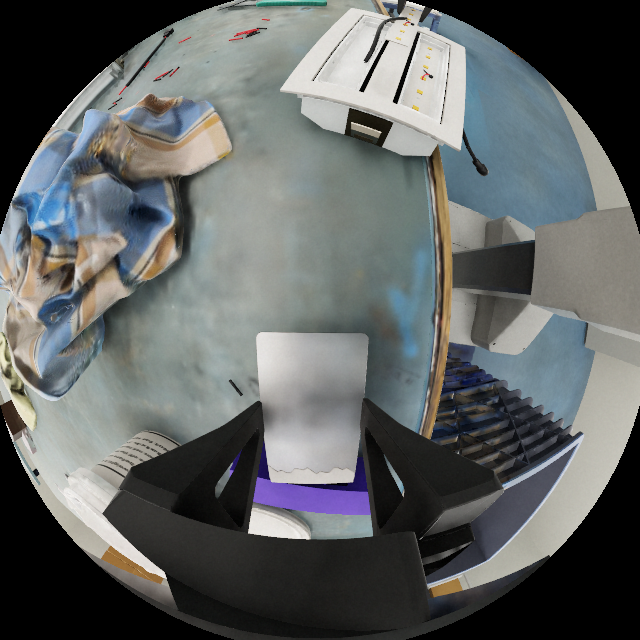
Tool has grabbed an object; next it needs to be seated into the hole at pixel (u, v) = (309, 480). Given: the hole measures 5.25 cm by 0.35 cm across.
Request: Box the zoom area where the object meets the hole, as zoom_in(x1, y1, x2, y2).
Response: zoom_in(210, 270, 490, 550)
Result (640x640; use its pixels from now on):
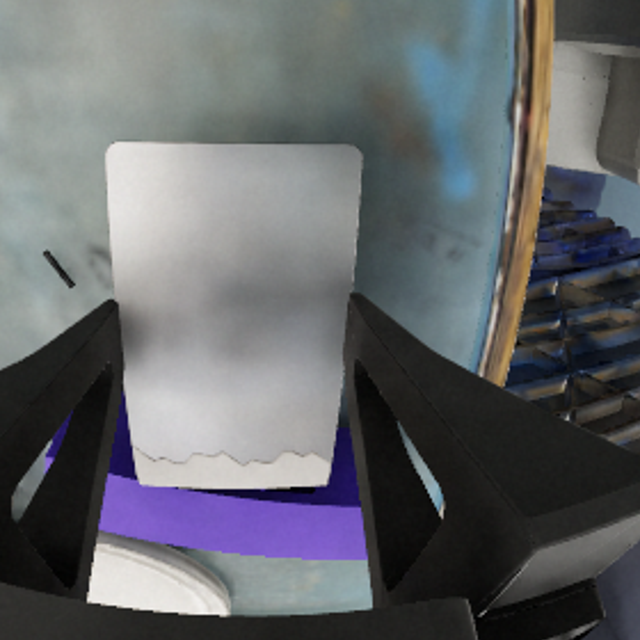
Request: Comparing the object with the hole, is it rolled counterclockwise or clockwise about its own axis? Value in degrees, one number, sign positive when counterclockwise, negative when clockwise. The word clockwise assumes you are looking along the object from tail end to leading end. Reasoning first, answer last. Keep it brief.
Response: Across its leading end, its midline runs from (139, 483) to (326, 483)
Matched to the hole, that would run from (139, 482) to (327, 483)
So it's rolled about 0°
Final answer: 0
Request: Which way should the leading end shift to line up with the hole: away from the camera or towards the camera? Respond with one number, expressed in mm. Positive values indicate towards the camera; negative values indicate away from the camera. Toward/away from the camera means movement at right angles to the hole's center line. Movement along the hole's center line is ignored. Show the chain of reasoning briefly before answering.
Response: Leading end at (233, 486), hole at (227, 480)
Gap along the axis ≈ 7.1 mm
Pushed straight in, it lands at (227, 501)
Its miss has a component of 19.5 px towards the camera
Scale that way ≈ 2.54 px/mm
Offset = 19.5 / 2.54 = 7.7 mm
Final answer: -7.7
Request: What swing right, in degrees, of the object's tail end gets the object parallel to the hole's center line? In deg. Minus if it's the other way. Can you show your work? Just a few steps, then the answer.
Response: Leading end at (233, 486)
50 mm back along its center line: (233, 338)
If it were straight, that would be at (282, 346)
The difference has a component of 49.9 px left
At about 4.58 px/mm, that's 49.9 / 4.58 = 10.9 mm
Its tail end leans asin(10.9 / 50) = 13° that way, so its leading end points right
Final answer: 13
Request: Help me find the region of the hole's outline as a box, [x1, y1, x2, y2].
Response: [134, 459, 315, 494]
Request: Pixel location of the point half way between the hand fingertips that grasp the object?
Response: (233, 320)
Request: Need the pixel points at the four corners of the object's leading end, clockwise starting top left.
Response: (139, 480), (326, 480), (327, 485), (139, 485)
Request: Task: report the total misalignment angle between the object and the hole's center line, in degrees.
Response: 13
